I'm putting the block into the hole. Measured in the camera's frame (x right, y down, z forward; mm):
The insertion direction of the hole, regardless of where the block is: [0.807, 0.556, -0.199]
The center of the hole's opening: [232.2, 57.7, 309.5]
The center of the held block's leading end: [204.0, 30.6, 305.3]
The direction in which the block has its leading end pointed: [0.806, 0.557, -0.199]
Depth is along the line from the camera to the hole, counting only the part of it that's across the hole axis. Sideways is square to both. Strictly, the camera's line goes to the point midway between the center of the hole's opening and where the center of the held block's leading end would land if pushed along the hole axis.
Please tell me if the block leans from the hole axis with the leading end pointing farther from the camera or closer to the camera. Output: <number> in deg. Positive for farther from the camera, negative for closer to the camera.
0
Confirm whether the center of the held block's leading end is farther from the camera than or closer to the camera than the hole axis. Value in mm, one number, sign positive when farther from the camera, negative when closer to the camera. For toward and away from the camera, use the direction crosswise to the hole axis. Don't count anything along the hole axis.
-10
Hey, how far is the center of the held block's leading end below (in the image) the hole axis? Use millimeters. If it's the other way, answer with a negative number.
-9
